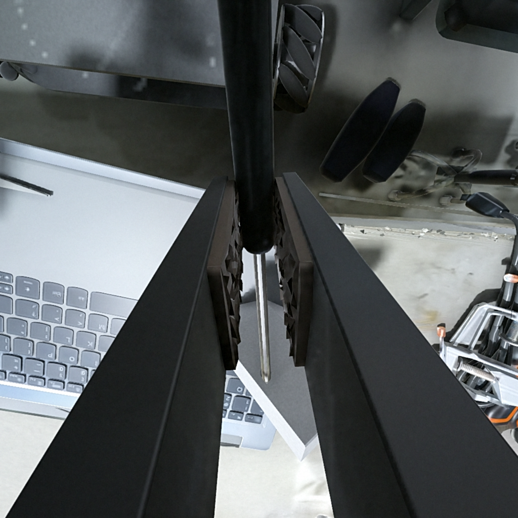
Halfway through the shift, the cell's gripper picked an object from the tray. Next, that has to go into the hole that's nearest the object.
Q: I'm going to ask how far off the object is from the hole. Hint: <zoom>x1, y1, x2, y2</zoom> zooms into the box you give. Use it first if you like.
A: <zoom>210, 340, 320, 450</zoom>
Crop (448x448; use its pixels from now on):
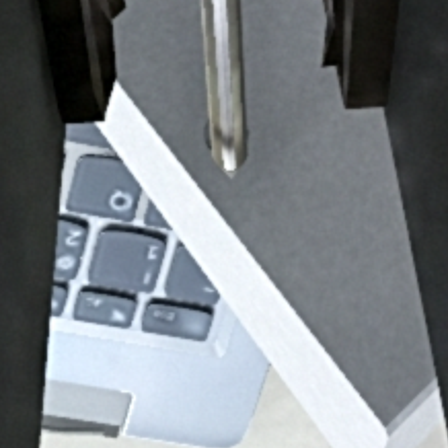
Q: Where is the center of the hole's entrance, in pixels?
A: (226, 135)
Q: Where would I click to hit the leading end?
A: (231, 179)
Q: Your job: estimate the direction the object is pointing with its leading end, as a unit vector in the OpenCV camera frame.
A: [0.05, 0.86, 0.50]
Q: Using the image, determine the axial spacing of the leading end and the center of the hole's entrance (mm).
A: 4 mm
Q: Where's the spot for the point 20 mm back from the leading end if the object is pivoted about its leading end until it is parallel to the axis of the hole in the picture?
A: (240, 78)
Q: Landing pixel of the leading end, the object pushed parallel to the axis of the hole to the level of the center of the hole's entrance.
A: (230, 197)
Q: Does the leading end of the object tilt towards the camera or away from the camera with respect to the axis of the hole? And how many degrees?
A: Towards, 5°
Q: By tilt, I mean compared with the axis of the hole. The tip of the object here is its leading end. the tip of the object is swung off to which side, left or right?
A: right
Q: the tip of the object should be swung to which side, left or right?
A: left
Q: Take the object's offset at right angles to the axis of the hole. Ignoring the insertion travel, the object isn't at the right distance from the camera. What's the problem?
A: It's too close to the camera.
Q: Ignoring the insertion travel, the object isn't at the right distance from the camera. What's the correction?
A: Move it farther from the camera.
